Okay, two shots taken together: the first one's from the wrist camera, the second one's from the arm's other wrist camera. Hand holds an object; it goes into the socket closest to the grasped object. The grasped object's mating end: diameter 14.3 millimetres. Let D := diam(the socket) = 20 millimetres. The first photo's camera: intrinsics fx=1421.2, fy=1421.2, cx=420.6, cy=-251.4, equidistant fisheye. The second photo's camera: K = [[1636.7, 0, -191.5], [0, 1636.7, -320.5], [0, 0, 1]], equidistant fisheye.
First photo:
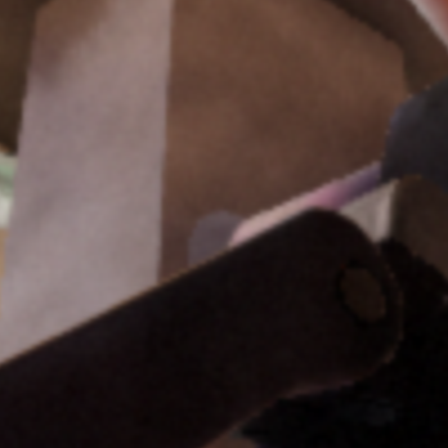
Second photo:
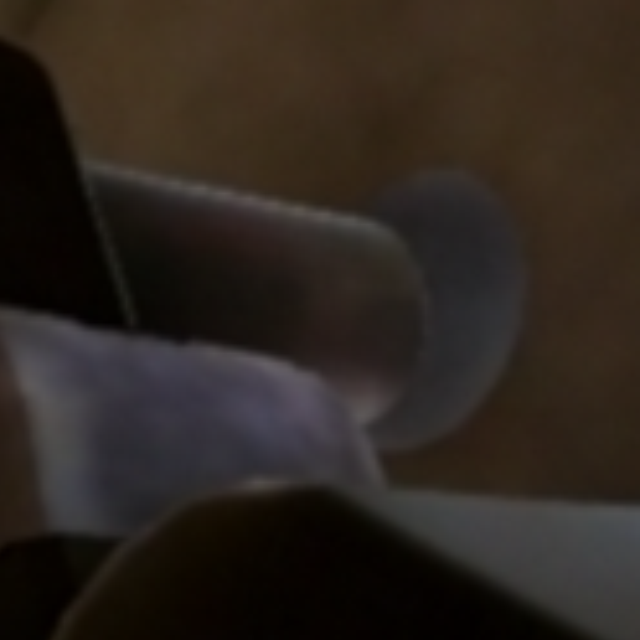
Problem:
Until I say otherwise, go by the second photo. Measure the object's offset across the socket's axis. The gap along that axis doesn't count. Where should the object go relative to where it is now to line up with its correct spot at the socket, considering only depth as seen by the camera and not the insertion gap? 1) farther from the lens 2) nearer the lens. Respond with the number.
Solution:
1
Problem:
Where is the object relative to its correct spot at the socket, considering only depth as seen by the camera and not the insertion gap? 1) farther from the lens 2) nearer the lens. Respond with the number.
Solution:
2
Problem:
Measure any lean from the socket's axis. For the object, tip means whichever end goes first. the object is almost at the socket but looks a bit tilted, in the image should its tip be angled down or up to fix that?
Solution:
its tip should be angled down.
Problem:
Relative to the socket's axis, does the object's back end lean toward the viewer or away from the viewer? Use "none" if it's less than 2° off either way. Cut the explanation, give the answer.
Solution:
toward
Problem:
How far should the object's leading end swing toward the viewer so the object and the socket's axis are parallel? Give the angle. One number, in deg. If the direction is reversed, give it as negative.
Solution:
5.9
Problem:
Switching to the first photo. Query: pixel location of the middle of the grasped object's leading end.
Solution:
(266, 267)
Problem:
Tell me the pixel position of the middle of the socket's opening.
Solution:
(243, 276)
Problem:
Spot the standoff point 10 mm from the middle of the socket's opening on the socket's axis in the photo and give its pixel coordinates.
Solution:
(293, 250)
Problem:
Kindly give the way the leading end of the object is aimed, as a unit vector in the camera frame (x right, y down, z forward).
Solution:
[-0.72, 0.49, 0.49]
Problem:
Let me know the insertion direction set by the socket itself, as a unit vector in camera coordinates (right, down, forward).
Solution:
[-0.74, 0.56, 0.38]
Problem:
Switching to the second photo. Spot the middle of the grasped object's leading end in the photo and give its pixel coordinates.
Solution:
(349, 325)
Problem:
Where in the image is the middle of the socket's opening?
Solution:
(412, 308)
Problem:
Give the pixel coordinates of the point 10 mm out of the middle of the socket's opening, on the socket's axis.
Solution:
(310, 281)
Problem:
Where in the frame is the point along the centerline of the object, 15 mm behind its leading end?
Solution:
(188, 304)
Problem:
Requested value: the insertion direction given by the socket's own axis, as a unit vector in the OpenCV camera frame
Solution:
[0.87, 0.39, 0.30]
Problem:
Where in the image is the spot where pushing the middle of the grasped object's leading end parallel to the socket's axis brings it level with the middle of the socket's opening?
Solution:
(413, 341)
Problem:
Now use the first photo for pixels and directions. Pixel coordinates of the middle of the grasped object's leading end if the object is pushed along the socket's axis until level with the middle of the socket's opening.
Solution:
(235, 284)
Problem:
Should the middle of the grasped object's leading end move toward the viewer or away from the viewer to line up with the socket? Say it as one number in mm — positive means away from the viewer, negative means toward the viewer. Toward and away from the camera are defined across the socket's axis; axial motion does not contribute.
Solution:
2.3
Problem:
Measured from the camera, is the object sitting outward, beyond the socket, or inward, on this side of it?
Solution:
Inward
